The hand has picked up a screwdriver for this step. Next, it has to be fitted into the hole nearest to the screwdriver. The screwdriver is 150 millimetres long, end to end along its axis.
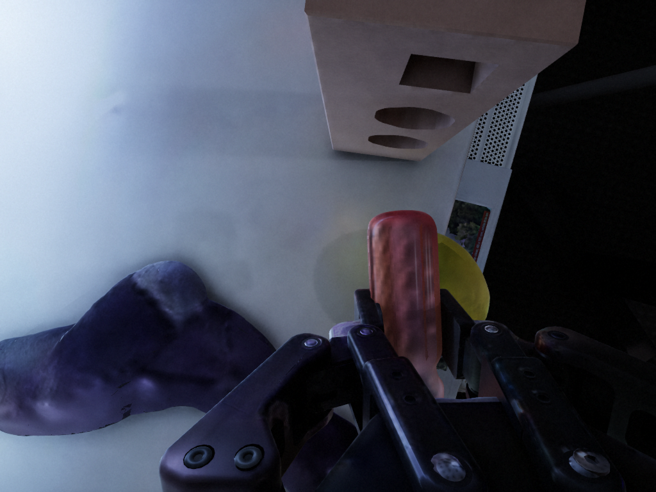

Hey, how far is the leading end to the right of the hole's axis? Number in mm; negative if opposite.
0
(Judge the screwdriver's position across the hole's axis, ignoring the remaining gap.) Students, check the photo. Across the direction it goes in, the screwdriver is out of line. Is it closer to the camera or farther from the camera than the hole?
Closer
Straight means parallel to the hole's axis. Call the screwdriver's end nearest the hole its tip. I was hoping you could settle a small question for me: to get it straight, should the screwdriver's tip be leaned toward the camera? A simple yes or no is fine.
Yes
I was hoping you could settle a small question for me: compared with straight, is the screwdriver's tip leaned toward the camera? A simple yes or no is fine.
No
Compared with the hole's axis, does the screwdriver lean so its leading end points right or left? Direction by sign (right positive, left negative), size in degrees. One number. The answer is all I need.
-11
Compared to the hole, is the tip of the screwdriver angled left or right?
Left.
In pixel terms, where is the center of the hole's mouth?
(413, 119)
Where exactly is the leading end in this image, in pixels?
(400, 210)
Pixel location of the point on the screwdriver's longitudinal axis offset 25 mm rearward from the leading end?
(403, 270)
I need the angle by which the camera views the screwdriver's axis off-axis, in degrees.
86
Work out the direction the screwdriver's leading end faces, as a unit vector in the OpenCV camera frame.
[-0.05, -1.00, -0.01]
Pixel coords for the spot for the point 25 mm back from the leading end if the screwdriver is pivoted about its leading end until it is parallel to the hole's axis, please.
(391, 269)
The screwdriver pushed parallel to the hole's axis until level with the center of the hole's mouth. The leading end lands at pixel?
(414, 114)
